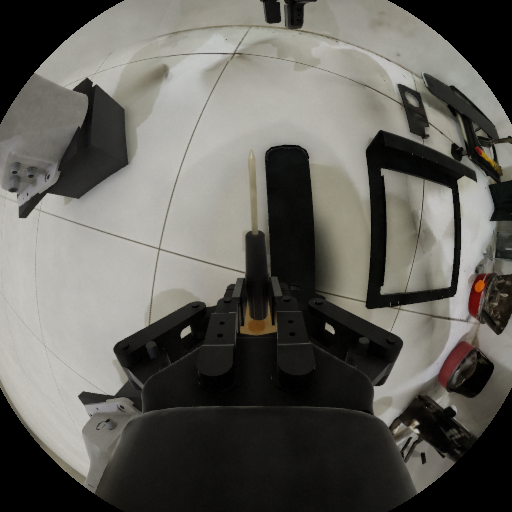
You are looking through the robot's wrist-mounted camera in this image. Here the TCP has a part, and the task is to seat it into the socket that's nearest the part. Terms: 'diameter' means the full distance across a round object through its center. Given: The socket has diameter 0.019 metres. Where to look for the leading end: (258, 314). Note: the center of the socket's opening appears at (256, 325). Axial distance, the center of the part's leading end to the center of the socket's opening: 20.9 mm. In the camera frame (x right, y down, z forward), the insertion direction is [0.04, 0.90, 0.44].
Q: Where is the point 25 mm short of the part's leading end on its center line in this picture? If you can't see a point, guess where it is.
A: (257, 295)

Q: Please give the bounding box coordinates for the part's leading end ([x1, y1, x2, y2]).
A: [249, 308, 267, 321]

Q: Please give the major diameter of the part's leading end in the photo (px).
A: 18

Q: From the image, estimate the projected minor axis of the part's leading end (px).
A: 13

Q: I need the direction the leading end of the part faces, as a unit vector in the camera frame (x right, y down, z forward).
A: [0.04, 0.83, 0.55]

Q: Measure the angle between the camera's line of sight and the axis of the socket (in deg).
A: 44

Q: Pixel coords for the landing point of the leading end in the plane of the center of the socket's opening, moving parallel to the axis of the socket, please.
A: (259, 330)

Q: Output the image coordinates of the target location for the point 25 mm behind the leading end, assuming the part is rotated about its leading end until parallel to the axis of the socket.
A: (257, 292)

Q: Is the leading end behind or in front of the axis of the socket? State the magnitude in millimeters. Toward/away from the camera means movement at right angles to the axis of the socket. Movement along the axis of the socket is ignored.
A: 6 mm in front

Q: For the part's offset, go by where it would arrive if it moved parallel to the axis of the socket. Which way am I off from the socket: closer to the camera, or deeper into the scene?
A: Closer to the camera.

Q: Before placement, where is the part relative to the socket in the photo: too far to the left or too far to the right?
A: It's too far to the right.

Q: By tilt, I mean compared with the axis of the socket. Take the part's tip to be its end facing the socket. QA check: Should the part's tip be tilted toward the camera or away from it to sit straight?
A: The tip should be tilted 8° toward the camera.

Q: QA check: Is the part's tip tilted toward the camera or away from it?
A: The tip is tilted 8° away from the camera.
